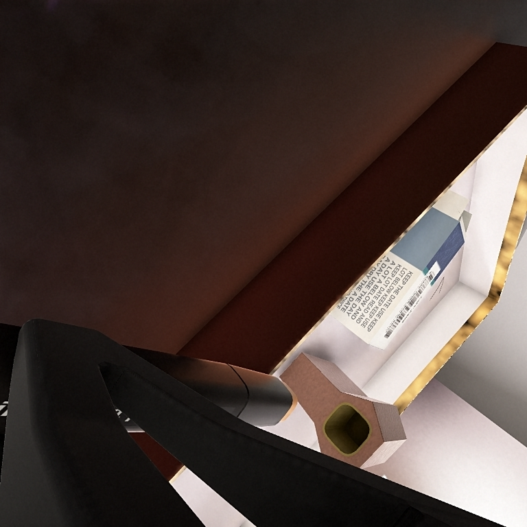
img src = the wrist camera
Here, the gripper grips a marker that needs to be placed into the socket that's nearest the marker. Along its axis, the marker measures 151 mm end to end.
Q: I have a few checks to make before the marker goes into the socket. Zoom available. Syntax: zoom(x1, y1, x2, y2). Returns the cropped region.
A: zoom(140, 207, 460, 527)
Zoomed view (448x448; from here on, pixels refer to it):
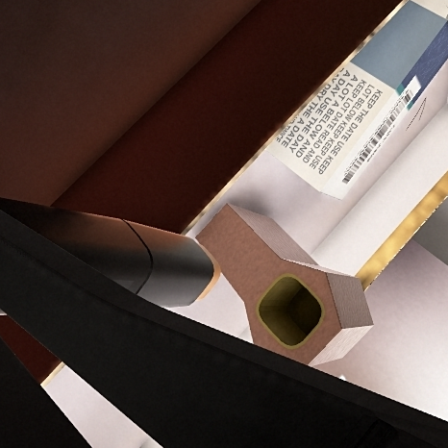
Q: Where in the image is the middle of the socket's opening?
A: (289, 310)
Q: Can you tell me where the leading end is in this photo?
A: (198, 271)
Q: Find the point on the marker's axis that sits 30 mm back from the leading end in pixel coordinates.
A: (114, 264)
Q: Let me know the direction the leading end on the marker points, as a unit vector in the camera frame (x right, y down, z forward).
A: [0.55, 0.29, 0.79]
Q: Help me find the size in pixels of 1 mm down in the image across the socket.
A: 3.0
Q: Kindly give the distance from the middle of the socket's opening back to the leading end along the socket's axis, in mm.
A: 101.0 mm
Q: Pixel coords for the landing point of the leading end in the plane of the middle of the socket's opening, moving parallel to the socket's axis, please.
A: (321, 285)
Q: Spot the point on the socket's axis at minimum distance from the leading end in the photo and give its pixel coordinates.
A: (149, 312)
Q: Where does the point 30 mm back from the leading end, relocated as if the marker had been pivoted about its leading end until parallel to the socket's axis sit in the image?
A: (127, 264)
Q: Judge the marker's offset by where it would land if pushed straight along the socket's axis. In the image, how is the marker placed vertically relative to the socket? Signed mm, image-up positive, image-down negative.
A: +9.1 mm
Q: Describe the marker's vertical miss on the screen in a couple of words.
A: Too far up
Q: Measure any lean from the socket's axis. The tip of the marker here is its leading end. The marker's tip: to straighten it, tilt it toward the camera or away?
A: Away, by 5°.
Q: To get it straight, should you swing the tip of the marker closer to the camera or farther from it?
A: farther
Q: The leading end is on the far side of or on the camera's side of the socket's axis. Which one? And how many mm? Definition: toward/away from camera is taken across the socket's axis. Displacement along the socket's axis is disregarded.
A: Camera's side, 11.8 mm
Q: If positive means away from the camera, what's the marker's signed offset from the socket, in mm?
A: -11.8 mm
